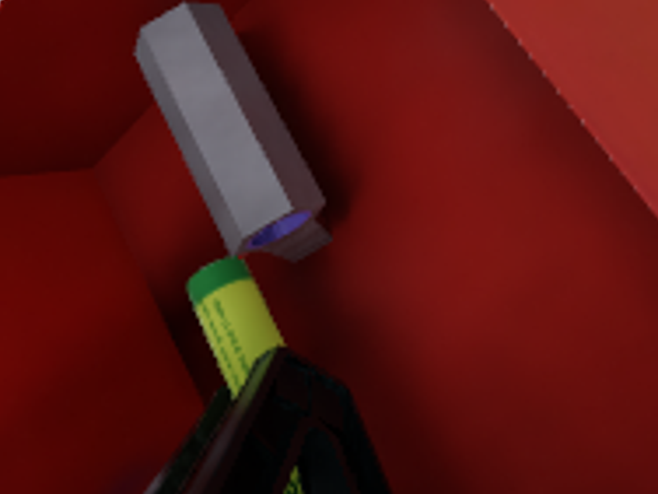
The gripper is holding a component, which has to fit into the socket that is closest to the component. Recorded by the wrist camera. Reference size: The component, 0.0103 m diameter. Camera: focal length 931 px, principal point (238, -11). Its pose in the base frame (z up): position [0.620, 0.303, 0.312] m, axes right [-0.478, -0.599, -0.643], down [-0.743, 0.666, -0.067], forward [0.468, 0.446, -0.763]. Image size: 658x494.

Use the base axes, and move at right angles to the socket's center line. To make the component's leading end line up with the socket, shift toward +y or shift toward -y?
-y
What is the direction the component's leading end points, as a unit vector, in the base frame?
[1.00, 0.01, -0.09]
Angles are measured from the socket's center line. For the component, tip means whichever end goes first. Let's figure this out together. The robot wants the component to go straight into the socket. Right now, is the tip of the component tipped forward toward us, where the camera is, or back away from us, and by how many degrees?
Back away from us, 7 degrees.
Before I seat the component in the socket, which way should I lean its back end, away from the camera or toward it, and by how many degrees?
Away from the camera, by 7 degrees.
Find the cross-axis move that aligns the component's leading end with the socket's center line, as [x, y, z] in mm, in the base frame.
[-0.2, -2.9, -16.6]
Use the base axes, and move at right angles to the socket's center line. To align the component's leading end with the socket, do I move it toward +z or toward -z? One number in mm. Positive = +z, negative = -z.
-16.6
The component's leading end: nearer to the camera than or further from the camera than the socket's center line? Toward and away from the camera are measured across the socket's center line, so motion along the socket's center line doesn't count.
nearer
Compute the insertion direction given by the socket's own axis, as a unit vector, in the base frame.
[1.00, -0.06, 0.00]
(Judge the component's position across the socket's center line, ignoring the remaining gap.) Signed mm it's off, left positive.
12.8 mm
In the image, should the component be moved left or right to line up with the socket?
Right
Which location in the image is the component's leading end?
(211, 266)
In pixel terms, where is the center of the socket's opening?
(279, 229)
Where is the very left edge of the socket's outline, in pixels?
(250, 245)
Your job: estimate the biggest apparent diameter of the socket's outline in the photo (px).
65
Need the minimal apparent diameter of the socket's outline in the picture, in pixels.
14
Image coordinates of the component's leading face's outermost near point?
(205, 257)
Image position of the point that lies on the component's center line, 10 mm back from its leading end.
(238, 323)
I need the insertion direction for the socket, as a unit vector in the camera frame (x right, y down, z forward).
[-0.44, -0.78, 0.44]
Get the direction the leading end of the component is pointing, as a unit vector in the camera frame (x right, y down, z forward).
[-0.43, -0.72, 0.54]
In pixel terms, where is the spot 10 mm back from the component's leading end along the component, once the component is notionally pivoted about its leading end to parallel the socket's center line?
(238, 325)
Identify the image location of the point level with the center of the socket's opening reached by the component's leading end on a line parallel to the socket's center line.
(204, 252)
